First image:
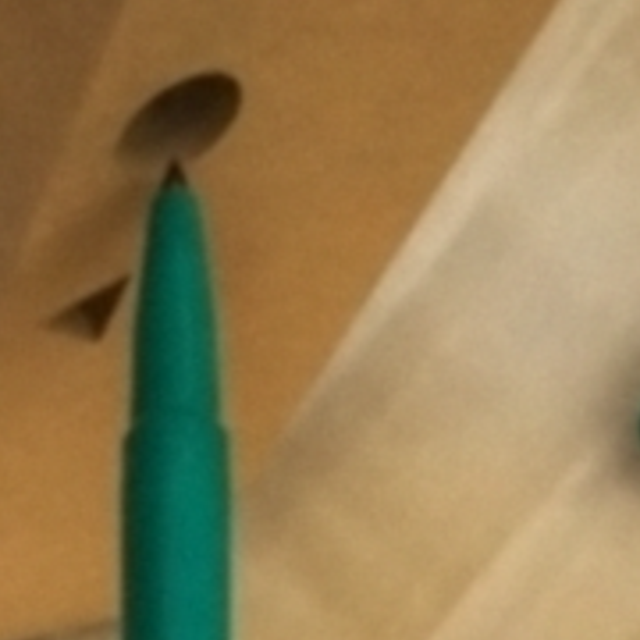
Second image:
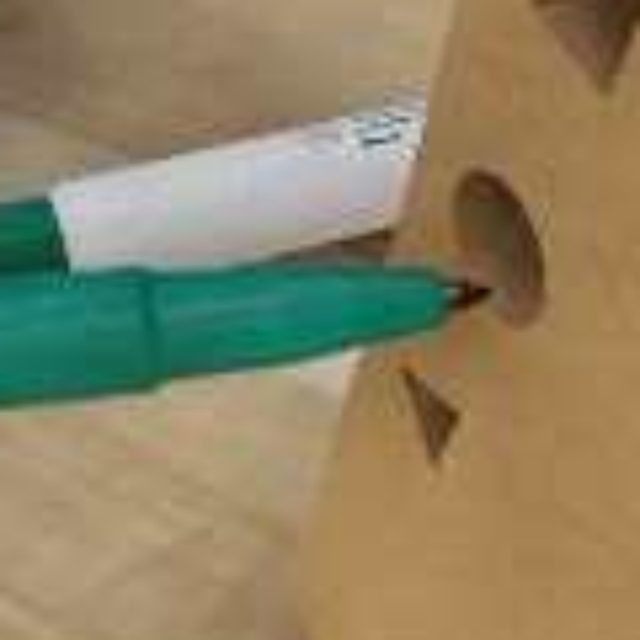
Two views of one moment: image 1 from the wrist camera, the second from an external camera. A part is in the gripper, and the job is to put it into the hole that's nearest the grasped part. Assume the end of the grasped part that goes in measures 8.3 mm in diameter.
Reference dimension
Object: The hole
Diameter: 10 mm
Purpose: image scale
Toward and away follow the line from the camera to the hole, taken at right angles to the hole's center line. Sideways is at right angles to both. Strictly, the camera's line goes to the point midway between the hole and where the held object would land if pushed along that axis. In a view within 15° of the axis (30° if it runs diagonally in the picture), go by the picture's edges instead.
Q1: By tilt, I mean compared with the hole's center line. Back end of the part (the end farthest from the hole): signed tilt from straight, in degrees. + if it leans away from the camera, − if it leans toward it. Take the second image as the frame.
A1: 17°
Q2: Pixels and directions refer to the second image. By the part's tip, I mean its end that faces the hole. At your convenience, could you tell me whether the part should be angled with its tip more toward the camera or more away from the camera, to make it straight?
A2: Away
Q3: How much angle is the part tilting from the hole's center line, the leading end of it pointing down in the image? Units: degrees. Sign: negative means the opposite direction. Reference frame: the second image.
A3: 13
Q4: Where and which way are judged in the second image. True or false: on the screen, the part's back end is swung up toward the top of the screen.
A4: True
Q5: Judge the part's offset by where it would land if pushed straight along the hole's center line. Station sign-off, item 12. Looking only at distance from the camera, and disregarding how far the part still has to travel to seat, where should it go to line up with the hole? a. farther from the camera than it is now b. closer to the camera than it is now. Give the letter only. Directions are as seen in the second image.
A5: b
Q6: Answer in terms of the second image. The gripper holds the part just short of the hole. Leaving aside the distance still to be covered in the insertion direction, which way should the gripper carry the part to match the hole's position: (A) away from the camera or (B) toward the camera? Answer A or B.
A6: B
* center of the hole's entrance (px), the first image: (178, 126)
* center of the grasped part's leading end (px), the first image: (174, 159)
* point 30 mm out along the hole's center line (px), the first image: (332, 489)
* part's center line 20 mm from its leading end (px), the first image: (175, 421)
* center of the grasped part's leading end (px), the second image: (490, 293)
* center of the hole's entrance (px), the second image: (497, 249)
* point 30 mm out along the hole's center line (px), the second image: (32, 412)
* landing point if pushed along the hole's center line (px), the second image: (493, 292)
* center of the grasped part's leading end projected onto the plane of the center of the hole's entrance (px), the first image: (173, 157)
